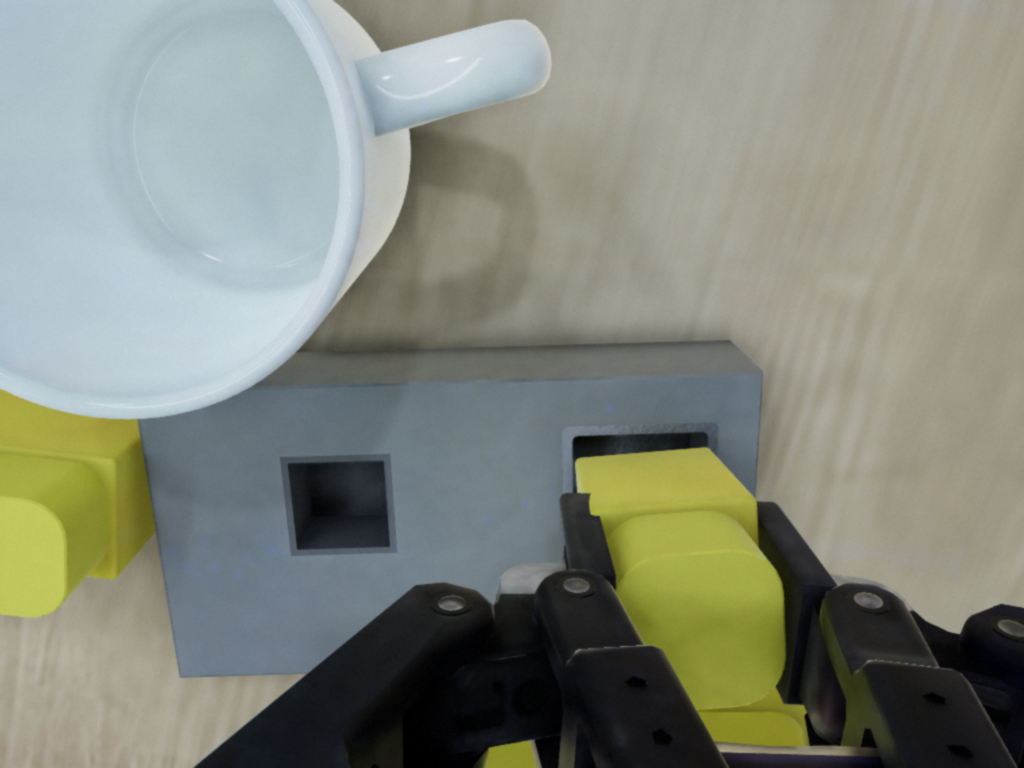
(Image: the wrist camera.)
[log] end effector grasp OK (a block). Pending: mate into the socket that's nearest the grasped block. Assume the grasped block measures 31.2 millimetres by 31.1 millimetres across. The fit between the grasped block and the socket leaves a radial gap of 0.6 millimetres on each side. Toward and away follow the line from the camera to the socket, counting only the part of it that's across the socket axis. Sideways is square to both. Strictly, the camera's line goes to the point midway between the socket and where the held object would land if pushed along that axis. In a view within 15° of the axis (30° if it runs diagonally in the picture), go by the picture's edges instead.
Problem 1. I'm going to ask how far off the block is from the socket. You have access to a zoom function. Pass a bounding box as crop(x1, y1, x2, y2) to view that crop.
crop(400, 308, 860, 768)
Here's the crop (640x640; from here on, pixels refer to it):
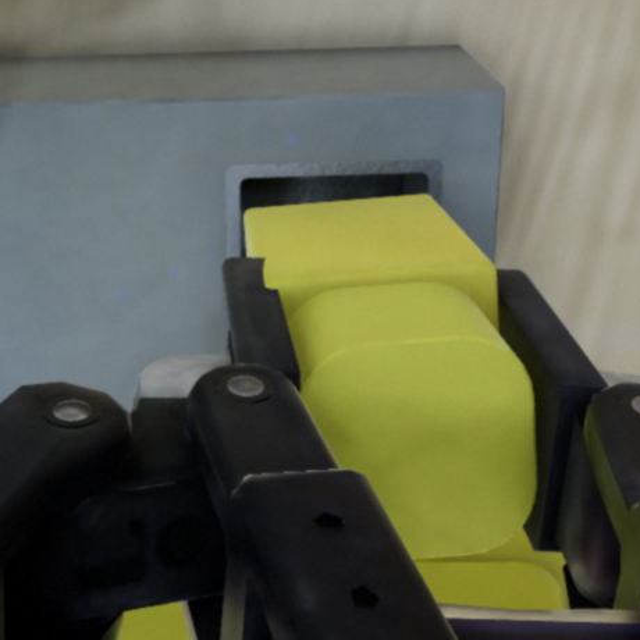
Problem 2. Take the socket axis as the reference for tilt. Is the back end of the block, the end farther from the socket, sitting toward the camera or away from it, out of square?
Toward the camera
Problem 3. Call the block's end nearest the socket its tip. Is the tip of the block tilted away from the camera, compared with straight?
Yes
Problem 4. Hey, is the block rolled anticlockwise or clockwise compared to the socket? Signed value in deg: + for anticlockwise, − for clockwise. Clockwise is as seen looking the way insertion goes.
3
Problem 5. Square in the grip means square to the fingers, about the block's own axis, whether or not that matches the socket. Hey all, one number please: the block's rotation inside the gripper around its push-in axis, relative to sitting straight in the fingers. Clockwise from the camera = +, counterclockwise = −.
-7°
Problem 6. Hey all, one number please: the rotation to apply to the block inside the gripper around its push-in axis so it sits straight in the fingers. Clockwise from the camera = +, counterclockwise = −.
7°
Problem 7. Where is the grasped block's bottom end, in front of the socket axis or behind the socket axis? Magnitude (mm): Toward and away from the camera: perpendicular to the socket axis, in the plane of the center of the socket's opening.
0.6 mm behind
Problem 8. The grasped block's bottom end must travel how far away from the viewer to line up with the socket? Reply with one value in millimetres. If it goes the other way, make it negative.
-0.6
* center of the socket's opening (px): (332, 262)
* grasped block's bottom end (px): (343, 291)
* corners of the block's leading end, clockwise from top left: (242, 208), (432, 192), (440, 372), (256, 387)
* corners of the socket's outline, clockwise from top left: (239, 178), (429, 172), (421, 343), (240, 348)
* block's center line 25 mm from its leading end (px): (369, 346)
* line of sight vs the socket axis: 26 degrees
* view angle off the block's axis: 20 degrees
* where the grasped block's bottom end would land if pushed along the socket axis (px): (333, 265)
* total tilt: 7 degrees
